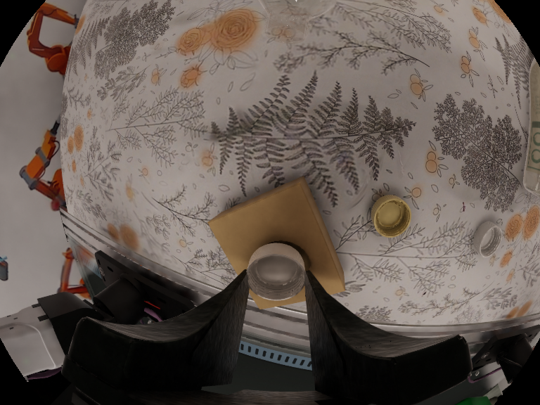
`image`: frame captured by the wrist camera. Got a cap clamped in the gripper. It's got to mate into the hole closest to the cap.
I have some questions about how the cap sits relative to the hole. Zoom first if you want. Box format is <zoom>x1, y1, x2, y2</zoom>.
<zoom>200, 180, 330, 310</zoom>
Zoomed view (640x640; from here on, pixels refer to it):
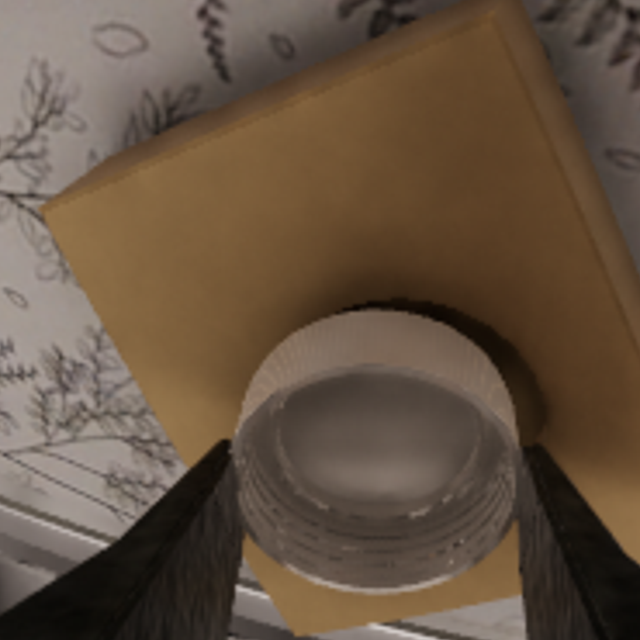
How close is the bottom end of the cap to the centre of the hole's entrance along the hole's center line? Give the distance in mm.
4.4 mm
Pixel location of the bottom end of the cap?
[378, 421]
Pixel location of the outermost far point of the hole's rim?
[373, 512]
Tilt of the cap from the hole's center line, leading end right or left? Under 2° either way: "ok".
Left
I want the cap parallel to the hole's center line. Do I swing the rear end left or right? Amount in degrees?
Left, 11°
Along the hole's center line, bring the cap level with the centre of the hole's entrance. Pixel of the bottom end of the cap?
[385, 405]
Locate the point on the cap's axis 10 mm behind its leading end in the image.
[376, 461]
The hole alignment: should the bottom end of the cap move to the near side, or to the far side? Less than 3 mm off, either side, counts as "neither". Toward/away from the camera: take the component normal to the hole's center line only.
neither
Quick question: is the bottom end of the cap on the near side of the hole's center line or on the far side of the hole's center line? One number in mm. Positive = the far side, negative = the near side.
-0.6
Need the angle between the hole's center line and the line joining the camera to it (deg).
36°
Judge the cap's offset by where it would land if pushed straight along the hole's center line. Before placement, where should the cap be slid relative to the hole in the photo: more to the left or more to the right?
It should be slid more to the right.
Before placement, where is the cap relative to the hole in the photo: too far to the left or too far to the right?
It's too far to the left.
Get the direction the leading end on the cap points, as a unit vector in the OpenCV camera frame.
[0.06, -0.30, 0.95]
